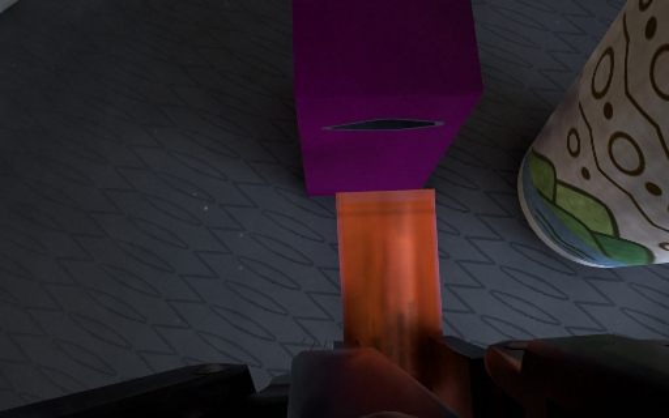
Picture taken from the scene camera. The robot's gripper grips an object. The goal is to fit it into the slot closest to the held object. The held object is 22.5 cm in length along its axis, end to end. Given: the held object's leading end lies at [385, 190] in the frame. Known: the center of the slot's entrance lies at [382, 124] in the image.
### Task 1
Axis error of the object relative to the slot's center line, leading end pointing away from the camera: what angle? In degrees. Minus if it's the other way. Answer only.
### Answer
-11

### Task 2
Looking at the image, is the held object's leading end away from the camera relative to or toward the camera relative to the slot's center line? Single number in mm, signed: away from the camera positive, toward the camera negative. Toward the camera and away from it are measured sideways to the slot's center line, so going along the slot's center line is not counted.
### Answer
4.6

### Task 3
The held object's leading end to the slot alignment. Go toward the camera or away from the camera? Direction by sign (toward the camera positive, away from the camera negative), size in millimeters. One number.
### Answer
4.6

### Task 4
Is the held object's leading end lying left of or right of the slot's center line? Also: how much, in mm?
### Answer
Left, 0.7 mm

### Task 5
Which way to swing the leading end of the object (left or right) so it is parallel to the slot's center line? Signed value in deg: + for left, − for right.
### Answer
1
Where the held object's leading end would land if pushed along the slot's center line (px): [380, 132]
